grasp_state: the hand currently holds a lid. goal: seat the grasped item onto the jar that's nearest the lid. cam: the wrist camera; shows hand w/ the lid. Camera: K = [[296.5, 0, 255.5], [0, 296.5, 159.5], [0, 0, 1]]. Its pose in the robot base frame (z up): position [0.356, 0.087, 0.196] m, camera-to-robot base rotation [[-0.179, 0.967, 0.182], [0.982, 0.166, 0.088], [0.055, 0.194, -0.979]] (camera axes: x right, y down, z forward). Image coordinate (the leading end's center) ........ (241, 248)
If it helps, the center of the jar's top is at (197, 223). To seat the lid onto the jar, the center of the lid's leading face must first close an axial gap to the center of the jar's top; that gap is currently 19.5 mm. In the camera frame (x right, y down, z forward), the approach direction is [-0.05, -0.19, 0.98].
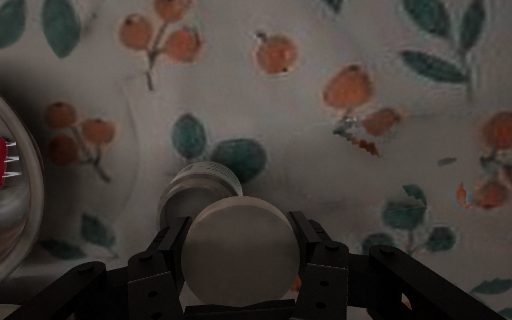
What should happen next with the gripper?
Shift the lid 23.0 mm left. Then push it straight on.
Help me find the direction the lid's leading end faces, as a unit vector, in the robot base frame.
[0.00, 0.00, -1.00]
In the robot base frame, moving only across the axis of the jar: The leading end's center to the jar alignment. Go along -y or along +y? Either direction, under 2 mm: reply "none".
-y
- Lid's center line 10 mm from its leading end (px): (241, 259)
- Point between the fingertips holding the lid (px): (240, 234)
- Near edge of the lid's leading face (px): (250, 196)
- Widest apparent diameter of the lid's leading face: 110 px
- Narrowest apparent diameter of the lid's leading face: 100 px
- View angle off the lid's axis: 28 degrees
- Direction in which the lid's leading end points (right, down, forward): [-0.05, -0.20, 0.98]
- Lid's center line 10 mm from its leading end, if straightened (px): (241, 259)
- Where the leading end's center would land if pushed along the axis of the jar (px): (240, 230)
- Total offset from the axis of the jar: 23.0 mm
